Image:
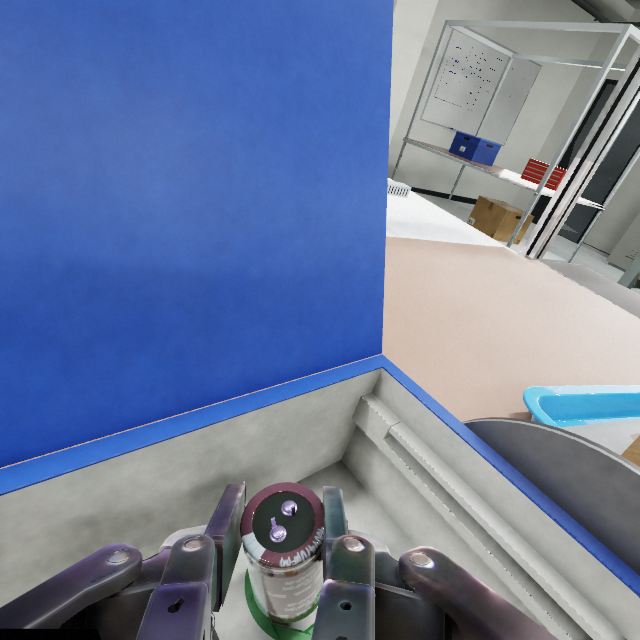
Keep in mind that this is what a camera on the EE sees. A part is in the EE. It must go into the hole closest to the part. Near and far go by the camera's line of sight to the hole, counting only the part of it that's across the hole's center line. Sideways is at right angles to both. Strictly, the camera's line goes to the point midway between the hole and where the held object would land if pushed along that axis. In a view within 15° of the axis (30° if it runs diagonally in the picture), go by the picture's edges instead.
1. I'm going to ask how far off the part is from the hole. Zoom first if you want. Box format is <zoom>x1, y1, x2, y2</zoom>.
<zoom>180, 430, 390, 640</zoom>
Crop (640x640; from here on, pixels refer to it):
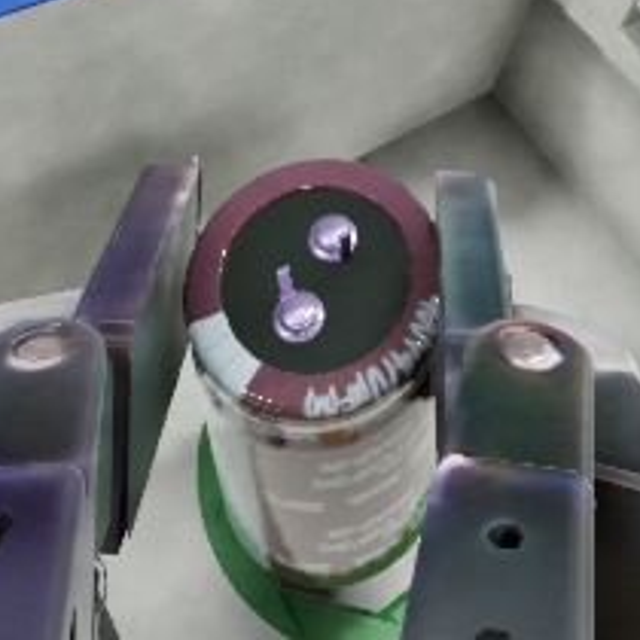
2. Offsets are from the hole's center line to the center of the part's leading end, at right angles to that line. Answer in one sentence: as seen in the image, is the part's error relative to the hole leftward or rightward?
Its error is leftward.
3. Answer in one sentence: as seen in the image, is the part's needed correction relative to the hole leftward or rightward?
Its needed correction is rightward.
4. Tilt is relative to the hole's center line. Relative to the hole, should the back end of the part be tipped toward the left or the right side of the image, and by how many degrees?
Toward the right side, 13 degrees
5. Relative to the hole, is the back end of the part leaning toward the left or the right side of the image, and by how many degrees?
Toward the left side, 13 degrees
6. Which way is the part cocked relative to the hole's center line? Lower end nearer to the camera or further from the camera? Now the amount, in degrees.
8° further
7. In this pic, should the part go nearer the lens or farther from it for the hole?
Farther
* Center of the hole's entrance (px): (351, 464)
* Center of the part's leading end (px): (333, 459)
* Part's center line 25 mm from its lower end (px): (324, 366)
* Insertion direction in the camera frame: [-0.26, 0.83, 0.50]
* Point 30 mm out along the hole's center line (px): (406, 350)
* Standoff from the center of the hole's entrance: 6.2 mm
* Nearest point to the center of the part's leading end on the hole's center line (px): (362, 442)
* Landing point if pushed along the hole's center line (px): (323, 481)
